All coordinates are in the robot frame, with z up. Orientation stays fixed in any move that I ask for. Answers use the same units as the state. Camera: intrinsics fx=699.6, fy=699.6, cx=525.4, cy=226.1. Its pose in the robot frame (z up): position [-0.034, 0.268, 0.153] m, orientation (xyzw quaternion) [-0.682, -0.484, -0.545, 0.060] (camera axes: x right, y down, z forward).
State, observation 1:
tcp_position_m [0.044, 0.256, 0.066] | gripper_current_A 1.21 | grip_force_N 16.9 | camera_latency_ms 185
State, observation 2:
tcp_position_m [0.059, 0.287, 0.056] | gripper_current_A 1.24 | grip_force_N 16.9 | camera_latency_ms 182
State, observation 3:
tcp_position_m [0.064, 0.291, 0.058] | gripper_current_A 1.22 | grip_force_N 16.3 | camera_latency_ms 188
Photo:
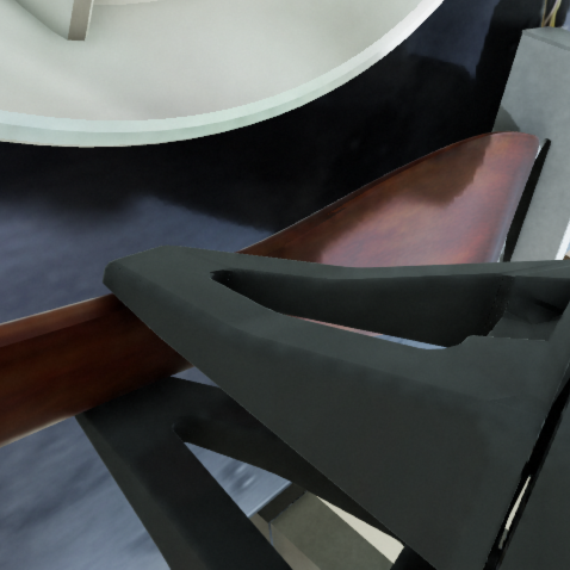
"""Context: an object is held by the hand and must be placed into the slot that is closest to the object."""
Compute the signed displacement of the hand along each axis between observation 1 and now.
[0.020, 0.035, -0.008]
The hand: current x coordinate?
0.064 m
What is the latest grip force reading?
16.3 N
